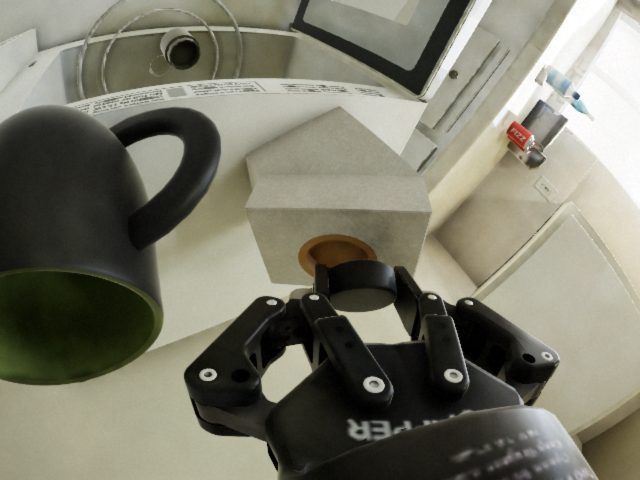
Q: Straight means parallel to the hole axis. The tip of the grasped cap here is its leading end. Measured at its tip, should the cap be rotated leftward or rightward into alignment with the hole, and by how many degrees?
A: Rightward, 5°
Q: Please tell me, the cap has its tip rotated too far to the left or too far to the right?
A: Too far to the left.
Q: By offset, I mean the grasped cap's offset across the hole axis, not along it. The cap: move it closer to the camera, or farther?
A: Farther
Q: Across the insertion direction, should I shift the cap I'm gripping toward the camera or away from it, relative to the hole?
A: I should shift it away from the camera.
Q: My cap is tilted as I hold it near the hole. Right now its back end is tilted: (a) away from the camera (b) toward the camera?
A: a
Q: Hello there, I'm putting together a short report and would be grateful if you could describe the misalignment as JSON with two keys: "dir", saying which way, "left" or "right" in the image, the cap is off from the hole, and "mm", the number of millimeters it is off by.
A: {"dir": "right", "mm": 15}
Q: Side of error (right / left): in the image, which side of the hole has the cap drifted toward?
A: Right
